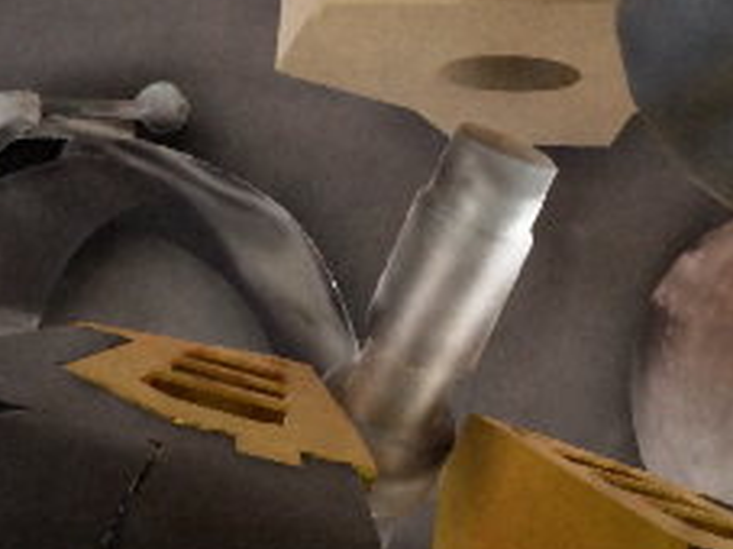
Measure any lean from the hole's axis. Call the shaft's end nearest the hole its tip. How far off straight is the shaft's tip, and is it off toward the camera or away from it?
19°, toward the camera

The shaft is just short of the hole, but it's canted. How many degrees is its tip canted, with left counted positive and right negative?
-22°

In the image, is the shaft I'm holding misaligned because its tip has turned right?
Yes
